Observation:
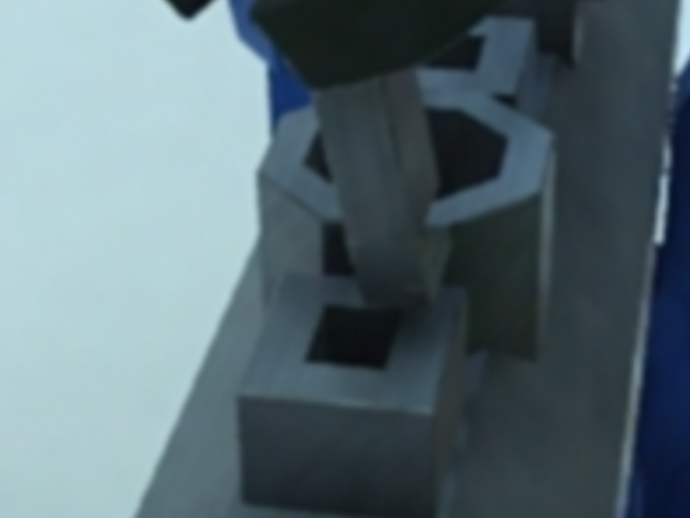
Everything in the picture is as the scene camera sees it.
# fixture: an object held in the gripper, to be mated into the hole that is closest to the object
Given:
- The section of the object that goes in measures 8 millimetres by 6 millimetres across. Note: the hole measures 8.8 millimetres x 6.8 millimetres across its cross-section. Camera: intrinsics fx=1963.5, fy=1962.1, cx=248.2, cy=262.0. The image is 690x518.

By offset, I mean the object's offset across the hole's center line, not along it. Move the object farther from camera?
No
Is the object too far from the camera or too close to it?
Too far from the camera, by 6.3 mm.
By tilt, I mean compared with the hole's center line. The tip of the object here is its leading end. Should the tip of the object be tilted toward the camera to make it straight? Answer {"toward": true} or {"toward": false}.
{"toward": true}
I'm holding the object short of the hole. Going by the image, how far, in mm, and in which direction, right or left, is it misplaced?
4.5 mm, right
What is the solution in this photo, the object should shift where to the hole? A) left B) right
A
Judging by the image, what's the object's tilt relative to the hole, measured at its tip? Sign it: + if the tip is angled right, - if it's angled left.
9.4°
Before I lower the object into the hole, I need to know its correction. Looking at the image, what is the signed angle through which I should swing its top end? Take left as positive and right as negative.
-9.4°
